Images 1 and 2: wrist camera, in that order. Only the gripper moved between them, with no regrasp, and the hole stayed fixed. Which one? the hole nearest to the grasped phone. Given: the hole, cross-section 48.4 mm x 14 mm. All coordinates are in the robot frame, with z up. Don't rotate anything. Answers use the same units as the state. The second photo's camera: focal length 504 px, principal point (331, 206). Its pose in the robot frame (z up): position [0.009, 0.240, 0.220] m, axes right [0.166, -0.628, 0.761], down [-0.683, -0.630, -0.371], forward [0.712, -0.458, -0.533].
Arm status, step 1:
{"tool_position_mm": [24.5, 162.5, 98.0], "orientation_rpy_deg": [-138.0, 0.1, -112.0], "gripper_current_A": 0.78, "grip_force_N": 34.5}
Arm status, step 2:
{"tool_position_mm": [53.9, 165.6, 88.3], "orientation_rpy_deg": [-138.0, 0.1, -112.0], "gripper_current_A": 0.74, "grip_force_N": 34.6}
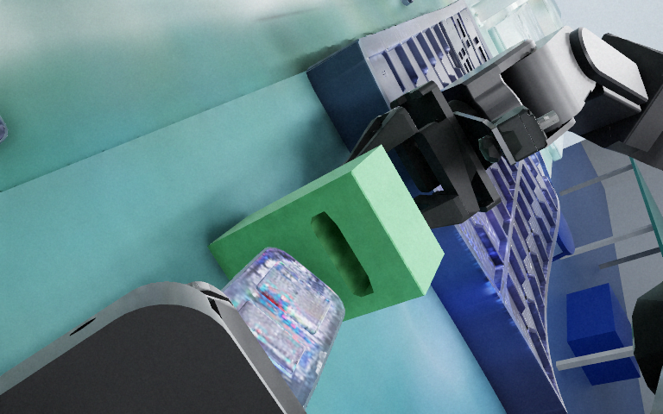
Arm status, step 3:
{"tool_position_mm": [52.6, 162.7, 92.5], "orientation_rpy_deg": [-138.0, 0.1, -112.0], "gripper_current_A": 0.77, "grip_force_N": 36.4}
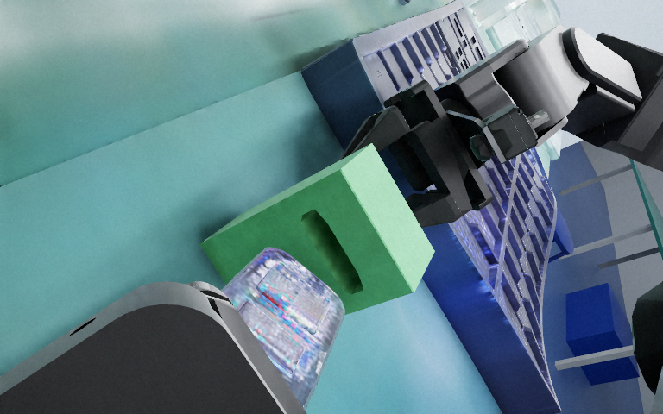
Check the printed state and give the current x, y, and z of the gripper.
[52.6, 162.7, 92.5]
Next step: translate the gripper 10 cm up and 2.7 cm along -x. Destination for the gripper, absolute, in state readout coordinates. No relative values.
[25.6, 162.7, 192.5]
